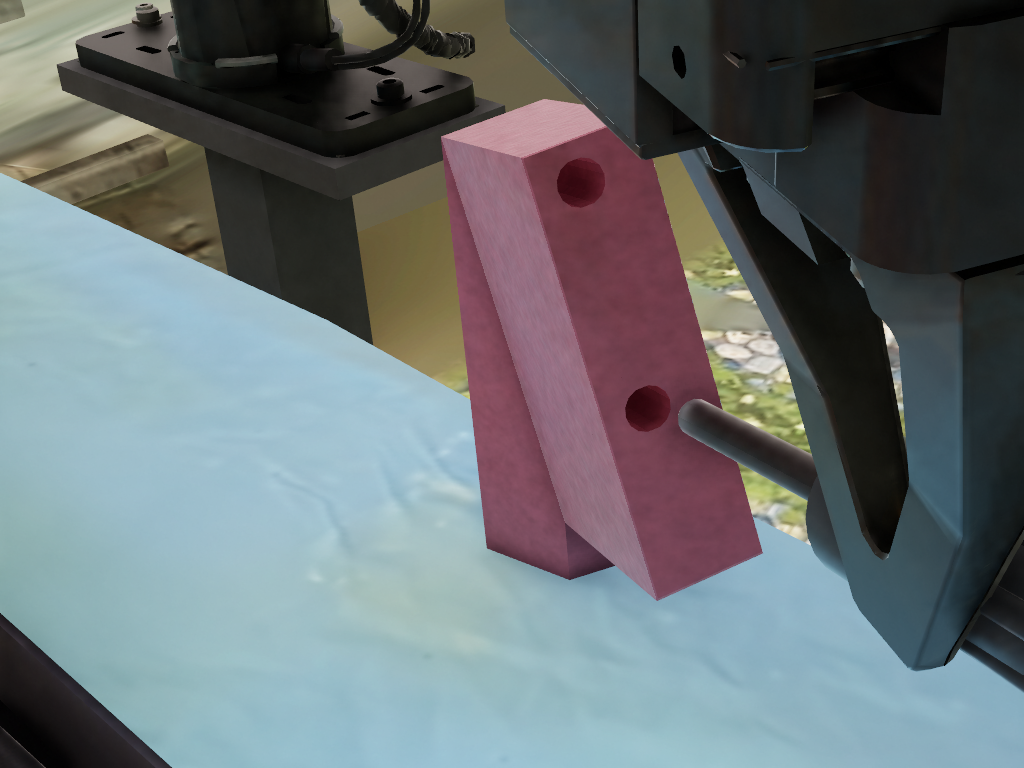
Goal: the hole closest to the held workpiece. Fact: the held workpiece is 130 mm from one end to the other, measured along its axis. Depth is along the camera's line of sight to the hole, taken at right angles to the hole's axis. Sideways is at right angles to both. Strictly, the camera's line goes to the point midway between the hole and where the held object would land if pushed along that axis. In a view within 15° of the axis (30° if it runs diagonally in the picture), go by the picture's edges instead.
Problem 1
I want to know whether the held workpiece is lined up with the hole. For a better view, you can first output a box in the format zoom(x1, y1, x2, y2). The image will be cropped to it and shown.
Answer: zoom(600, 310, 800, 510)
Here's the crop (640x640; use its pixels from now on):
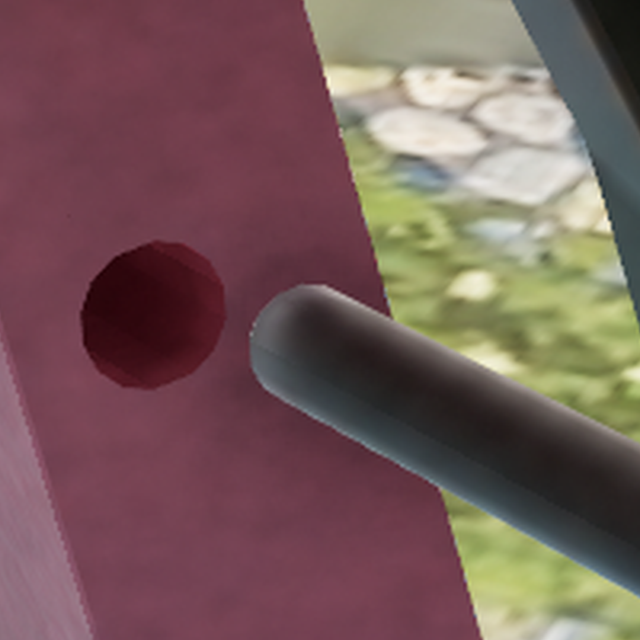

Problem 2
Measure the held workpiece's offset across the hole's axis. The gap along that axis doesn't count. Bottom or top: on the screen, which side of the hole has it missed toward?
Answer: top

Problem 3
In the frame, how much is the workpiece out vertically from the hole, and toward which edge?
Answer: 3 mm, toward the top edge

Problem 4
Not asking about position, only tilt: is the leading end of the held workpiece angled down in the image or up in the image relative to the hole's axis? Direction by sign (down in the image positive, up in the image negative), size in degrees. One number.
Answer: 0

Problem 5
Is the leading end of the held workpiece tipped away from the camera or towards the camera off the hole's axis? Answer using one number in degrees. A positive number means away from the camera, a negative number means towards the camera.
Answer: -1

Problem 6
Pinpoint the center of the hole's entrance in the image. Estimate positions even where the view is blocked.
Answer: (153, 315)

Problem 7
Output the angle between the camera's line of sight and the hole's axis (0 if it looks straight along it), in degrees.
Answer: 27°

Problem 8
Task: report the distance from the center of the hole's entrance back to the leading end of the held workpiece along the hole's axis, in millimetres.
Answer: 17 mm

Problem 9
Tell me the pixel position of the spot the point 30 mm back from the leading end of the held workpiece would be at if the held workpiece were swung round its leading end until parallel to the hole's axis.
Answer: (559, 484)

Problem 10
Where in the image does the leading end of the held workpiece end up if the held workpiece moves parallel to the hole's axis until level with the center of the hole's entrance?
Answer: (164, 265)
